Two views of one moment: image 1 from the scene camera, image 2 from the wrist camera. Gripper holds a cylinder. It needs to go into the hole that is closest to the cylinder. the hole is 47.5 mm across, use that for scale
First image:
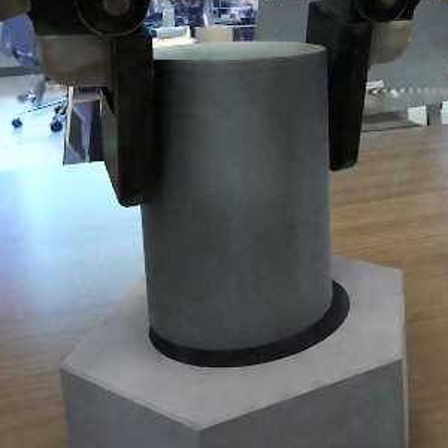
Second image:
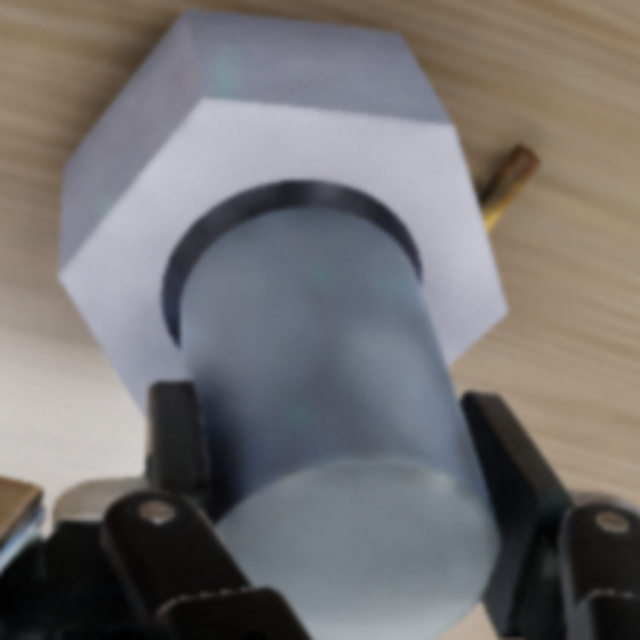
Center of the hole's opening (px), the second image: [293, 294]
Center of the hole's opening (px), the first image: [252, 310]
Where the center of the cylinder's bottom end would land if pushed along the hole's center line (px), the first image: [243, 308]
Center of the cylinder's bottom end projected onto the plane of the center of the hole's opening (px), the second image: [299, 304]
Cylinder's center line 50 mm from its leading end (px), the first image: [233, 101]
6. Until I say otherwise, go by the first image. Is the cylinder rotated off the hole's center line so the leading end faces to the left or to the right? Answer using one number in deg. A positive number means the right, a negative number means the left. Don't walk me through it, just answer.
-1.8
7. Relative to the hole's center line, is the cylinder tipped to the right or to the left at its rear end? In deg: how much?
Right, 1.8 degrees
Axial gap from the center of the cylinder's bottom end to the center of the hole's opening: 2 mm
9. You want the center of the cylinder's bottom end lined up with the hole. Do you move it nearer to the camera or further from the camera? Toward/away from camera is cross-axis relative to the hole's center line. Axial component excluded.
Nearer
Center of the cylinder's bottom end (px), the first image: [243, 302]
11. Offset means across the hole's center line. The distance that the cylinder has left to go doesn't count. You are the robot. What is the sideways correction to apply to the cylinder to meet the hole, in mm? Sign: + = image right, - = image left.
+2 mm
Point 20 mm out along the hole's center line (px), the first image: [246, 232]
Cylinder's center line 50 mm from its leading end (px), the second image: [337, 513]
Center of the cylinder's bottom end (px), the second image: [300, 310]
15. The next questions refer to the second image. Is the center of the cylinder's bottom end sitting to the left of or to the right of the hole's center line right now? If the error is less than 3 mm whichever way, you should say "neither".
neither
